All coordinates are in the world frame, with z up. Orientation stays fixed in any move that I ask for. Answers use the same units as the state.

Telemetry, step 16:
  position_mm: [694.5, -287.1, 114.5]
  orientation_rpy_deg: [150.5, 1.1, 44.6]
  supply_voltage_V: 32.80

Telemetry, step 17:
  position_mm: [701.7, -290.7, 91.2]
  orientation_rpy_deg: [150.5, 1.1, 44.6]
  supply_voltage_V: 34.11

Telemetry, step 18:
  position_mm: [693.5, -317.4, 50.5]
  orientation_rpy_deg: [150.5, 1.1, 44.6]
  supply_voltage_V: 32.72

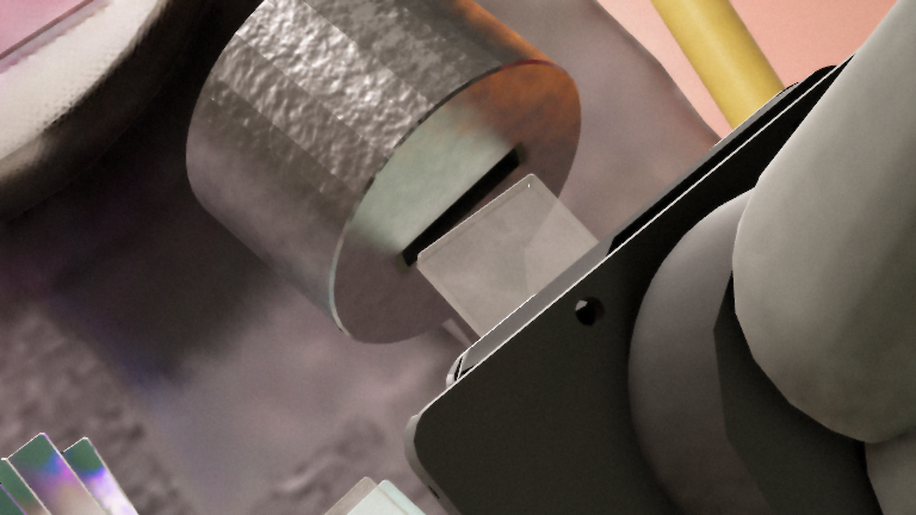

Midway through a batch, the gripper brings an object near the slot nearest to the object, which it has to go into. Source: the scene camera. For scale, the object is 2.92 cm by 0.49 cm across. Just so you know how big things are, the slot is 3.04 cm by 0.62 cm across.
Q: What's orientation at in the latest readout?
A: [150.5, 1.1, 44.6]

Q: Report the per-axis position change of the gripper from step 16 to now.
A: [-1.0, -30.3, -64.0]
